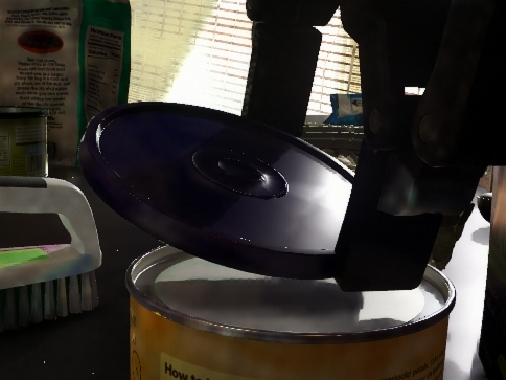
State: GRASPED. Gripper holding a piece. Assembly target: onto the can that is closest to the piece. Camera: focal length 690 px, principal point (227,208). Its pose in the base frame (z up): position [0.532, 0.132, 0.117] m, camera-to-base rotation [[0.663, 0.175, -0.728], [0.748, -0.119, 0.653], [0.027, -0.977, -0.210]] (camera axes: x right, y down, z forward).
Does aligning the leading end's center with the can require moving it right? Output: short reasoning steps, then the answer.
Leading end at (233,187), can at (288,271)
Gap along the axis ≈ 19.4 mm
Pushed straight on, it lands at (231,252)
Its miss has a component of 56.9 px left
Scale that way ≈ 3.56 px/mm
Offset = 56.9 / 3.56 = 16.0 mm
So: yes
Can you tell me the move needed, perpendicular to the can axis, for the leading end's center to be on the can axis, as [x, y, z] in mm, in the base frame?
[23.2, -0.4, 0.0]
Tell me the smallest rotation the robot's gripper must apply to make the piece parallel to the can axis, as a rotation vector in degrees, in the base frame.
[2, -21, 0]
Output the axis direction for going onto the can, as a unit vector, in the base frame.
[0.00, 0.00, -1.00]
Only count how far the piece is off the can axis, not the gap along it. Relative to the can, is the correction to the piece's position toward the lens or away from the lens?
Toward the lens
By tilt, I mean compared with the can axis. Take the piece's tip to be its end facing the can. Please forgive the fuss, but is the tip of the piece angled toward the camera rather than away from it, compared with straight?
No
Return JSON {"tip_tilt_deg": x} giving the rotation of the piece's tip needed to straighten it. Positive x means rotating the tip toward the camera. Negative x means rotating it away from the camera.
{"tip_tilt_deg": 14}
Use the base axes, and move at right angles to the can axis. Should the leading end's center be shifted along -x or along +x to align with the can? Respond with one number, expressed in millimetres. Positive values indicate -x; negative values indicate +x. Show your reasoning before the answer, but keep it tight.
Move right ≈ 16.0 mm, along [0.70, 0.71, 0.00]
Move farther from the camera ≈ -16.8 mm, along [-0.71, 0.70, 0.00]
x: 16.0 × 0.7 + -16.8 × -0.71 = 23.1 mm
So: -23.1
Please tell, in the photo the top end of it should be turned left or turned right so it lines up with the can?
left
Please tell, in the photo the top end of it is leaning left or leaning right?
right
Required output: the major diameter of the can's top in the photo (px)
331
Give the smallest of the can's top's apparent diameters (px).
100
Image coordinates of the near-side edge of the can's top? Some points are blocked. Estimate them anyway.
(294,334)
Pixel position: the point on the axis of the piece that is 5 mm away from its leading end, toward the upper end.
(238,172)
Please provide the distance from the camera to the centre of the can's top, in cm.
18.7 cm
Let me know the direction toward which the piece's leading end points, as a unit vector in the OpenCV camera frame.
[-0.29, 0.85, 0.43]
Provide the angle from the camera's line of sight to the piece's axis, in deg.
66
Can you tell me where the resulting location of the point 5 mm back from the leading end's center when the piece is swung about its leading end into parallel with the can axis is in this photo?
(234,170)
